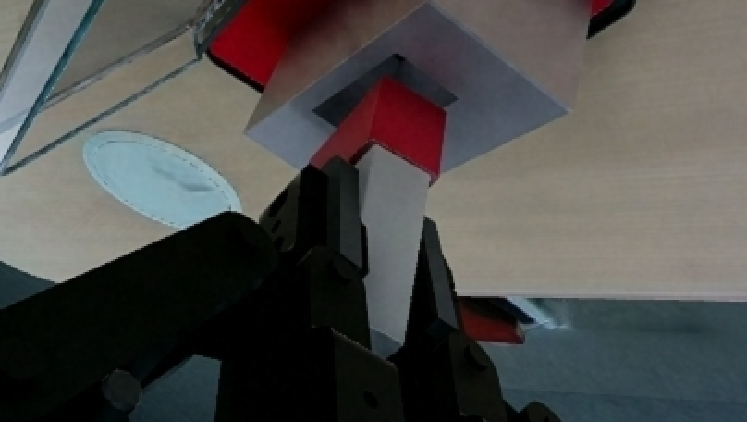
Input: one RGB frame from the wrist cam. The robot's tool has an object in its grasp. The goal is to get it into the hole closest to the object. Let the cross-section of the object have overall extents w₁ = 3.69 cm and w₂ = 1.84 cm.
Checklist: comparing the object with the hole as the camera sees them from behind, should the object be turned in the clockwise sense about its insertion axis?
Yes

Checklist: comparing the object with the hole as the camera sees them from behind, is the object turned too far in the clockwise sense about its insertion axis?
No

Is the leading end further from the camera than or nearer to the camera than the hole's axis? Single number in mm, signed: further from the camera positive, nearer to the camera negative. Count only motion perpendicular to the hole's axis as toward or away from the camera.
5.6

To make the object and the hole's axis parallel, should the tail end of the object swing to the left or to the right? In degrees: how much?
5° left

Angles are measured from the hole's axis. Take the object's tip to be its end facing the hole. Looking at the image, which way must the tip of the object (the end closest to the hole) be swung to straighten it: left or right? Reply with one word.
right

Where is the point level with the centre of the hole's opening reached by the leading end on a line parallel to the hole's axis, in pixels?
(382, 119)

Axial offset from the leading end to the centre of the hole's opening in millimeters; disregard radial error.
5.9 mm

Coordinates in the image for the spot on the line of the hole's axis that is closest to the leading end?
(374, 123)

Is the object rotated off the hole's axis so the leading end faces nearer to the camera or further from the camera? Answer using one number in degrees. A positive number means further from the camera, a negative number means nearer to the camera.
13

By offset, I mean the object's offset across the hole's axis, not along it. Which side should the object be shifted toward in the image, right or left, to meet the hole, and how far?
Left, 1.4 mm

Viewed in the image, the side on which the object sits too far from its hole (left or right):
Right

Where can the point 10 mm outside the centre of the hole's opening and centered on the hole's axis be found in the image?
(369, 136)

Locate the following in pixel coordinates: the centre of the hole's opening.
(381, 105)

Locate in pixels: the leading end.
(375, 137)

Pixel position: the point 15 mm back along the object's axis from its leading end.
(366, 180)

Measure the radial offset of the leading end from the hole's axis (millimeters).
5.8
